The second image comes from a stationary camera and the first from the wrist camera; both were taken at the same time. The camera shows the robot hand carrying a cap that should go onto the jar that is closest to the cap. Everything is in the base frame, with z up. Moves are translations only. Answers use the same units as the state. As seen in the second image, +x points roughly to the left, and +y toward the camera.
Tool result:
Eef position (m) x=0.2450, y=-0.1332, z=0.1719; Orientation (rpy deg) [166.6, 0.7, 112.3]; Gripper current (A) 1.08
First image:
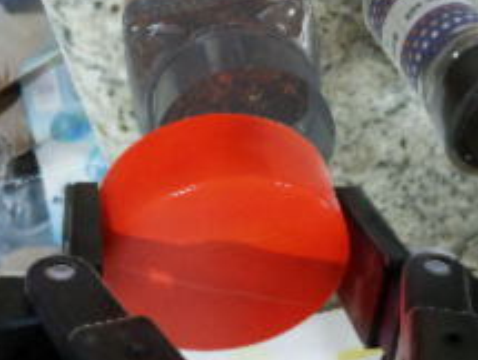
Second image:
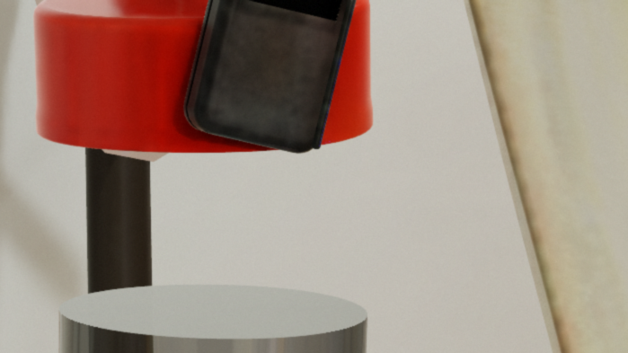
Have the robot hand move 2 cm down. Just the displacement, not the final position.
x=0.0000, y=0.0000, z=-0.0200
